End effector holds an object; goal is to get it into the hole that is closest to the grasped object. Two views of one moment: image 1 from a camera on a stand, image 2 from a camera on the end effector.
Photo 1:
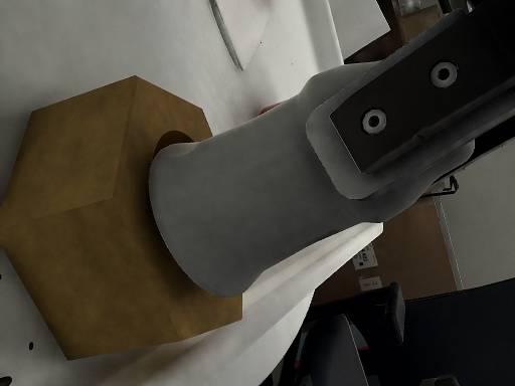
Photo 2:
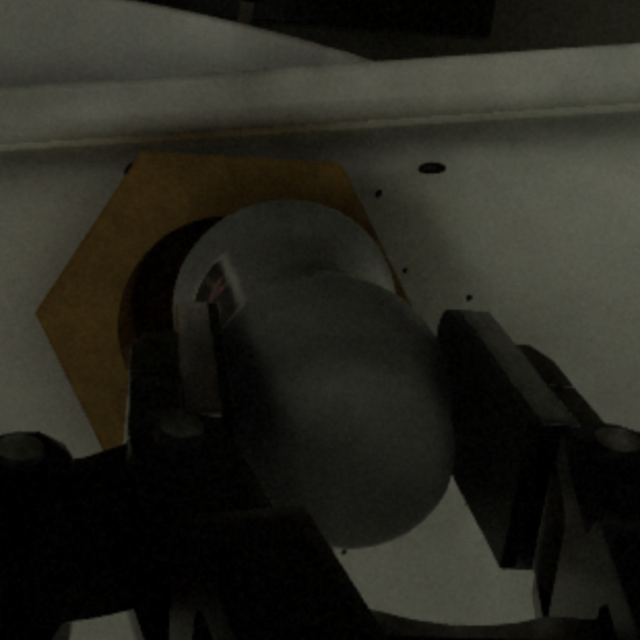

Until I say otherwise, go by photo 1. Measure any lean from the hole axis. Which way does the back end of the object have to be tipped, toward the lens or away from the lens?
Away from the lens

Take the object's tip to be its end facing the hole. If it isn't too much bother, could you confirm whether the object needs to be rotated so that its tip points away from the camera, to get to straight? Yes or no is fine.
No

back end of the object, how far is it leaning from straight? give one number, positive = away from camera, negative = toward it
-4°

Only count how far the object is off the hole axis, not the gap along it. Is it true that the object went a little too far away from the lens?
No

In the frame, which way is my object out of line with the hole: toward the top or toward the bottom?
bottom

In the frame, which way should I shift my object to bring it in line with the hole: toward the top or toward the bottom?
top

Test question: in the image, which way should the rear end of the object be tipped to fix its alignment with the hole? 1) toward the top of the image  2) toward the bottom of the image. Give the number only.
2

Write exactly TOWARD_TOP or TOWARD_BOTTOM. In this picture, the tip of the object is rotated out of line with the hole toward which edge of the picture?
TOWARD_BOTTOM

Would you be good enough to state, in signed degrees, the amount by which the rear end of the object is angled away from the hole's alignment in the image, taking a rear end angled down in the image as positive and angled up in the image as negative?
-11°
